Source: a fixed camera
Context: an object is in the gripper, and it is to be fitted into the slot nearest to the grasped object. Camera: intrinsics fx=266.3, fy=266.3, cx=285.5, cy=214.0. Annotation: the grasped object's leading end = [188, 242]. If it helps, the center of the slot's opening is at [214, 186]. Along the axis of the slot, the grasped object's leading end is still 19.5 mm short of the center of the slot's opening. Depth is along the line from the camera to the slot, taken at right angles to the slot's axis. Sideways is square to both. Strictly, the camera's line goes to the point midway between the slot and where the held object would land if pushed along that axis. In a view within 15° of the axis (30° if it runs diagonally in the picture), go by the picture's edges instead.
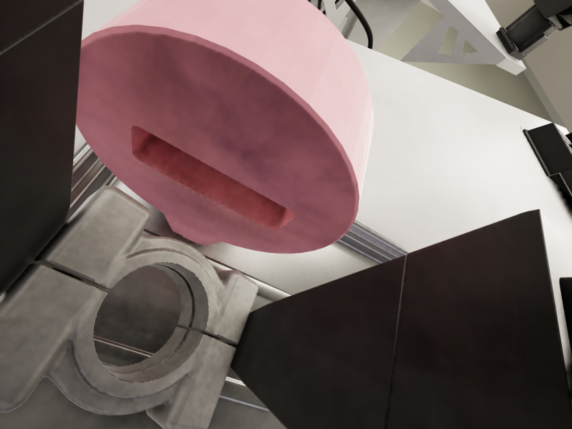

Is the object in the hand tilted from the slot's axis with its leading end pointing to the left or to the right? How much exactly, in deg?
0.6° right
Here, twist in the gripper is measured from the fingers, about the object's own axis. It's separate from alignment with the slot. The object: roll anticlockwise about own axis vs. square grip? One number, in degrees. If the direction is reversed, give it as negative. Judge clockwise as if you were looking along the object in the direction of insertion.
-12.9
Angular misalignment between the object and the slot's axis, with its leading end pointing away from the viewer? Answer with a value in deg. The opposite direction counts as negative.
+0.4
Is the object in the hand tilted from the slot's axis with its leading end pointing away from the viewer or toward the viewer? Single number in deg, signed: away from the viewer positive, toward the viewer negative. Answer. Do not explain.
+0.4
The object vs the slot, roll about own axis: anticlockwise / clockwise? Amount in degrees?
23.2° clockwise
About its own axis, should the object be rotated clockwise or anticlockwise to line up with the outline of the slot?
Anticlockwise
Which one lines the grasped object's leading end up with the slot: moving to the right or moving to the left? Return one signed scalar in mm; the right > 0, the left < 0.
-1.1
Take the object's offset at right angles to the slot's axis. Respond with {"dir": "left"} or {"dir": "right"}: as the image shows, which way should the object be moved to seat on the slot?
{"dir": "left"}
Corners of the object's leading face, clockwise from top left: [92, 192], [110, 179], [262, 281], [235, 281]
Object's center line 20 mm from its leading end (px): [145, 317]
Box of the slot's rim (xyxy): [130, 122, 298, 232]
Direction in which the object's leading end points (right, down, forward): [0.29, -0.80, 0.52]
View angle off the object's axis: 72.2°
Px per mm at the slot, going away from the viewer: 1.6
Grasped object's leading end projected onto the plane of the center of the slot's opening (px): [218, 187]
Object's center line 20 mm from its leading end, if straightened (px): [146, 317]
